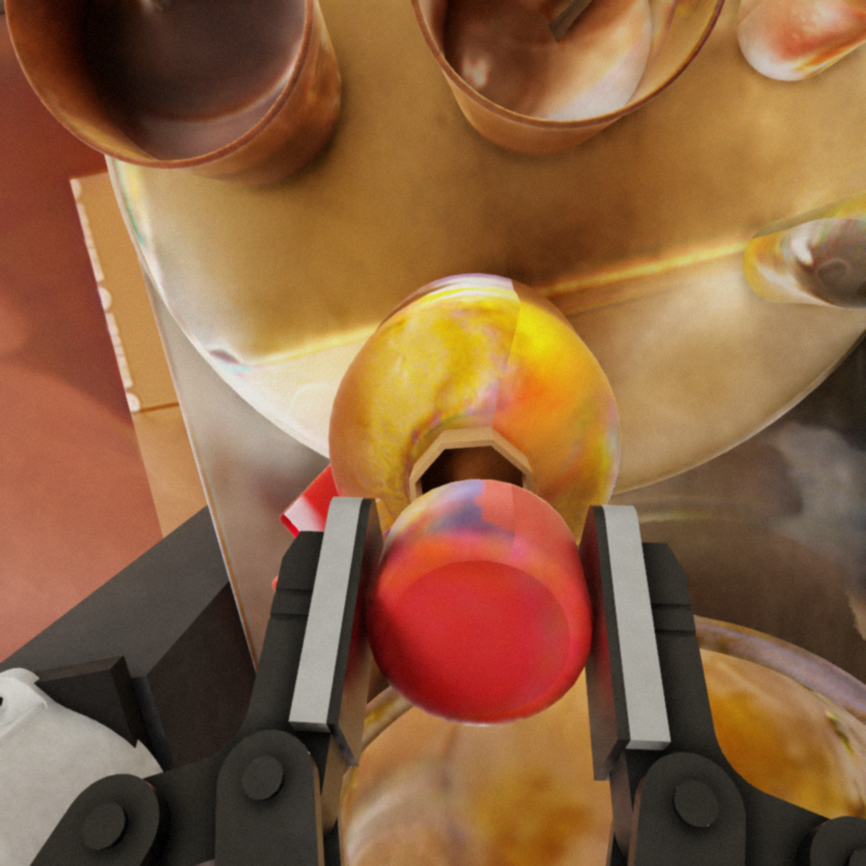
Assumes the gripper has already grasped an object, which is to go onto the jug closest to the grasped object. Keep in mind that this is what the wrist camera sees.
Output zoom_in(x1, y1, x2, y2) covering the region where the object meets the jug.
zoom_in(300, 390, 680, 770)
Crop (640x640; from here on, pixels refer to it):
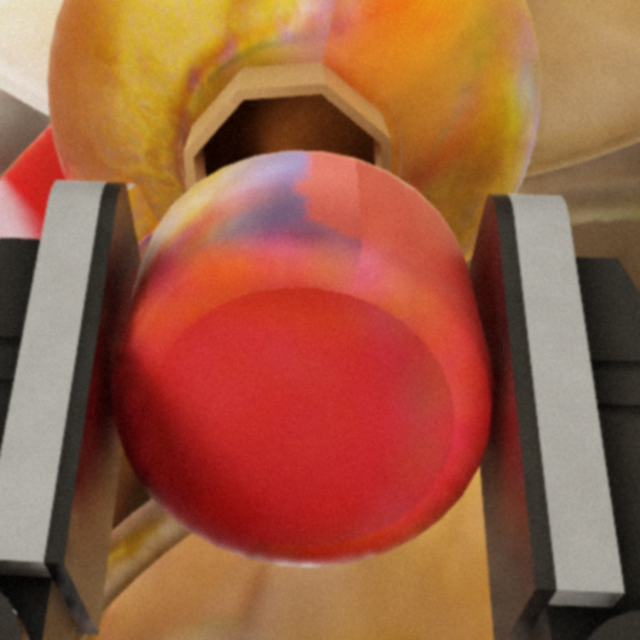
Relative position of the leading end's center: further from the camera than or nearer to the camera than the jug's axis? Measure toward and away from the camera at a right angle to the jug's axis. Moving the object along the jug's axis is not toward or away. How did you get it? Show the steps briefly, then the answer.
Leading end at (303, 298), jug at (290, 188)
Gap along the axis ≈ 34.4 mm
Pushed straight on, it lands at (301, 205)
Its miss has a component of 17.0 px further from the camera
Scale that way ≈ 7.07 px/mm
Offset = 17.0 / 7.07 = 2.4 mm
Answer: Further
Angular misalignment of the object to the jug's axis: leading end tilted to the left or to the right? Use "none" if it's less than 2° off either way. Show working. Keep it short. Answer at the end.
Leading end at (303, 298)
20 mm back along its center line: (301, 409)
If it were straight, that would be at (304, 379)
The difference has a component of 3.6 px to the left
At about 10.89 px/mm, that's 3.6 / 10.89 = 0.3 mm
Its tail end leans asin(0.3 / 20) = 1° that way, so its leading end points to the right
Answer: none
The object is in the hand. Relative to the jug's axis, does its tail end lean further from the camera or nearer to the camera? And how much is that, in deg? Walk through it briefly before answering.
If it were straight, the object would be seen about 21° from end-on
It's seen about 30° from end-on
Its tail end leans 30 - 21 = 9° further from the camera, so its leading end points nearer to the camera
Answer: 9° further
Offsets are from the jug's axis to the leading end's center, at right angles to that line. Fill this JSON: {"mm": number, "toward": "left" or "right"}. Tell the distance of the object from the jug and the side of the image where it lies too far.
{"mm": 1.5, "toward": "right"}
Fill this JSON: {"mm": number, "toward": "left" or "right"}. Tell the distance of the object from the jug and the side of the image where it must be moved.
{"mm": 1.5, "toward": "left"}
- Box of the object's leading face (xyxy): [140, 146, 470, 437]
